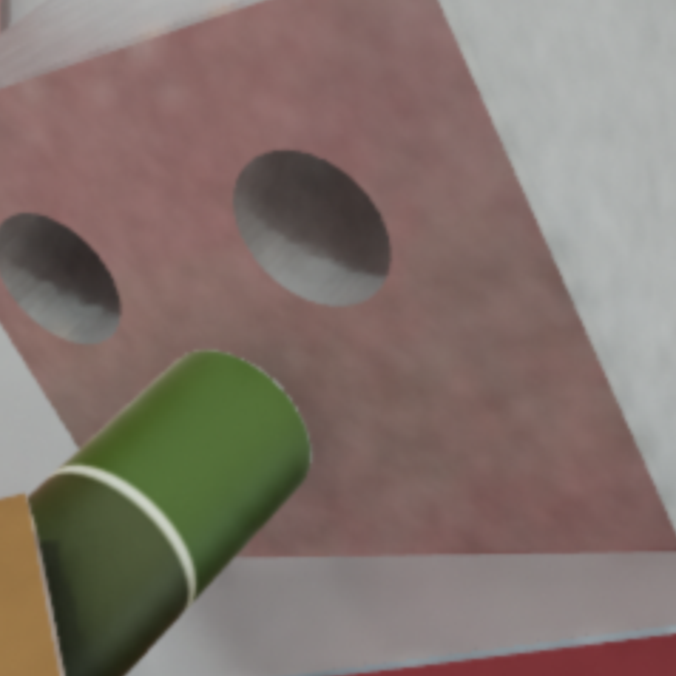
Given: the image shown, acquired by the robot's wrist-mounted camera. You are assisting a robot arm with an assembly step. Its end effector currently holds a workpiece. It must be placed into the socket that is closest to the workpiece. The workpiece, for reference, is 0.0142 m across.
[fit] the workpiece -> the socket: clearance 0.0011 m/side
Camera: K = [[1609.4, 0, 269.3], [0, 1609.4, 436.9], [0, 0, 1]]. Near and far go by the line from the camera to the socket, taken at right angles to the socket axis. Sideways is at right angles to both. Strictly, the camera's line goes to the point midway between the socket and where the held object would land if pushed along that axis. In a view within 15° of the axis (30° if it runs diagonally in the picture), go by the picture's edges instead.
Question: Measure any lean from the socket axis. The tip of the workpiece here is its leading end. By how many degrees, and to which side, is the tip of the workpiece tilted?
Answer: 3.2° to the right

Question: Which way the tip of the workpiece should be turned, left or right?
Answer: It should be turned to the left.

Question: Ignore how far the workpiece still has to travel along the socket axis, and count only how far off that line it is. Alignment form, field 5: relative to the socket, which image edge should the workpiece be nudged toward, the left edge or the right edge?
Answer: Left edge
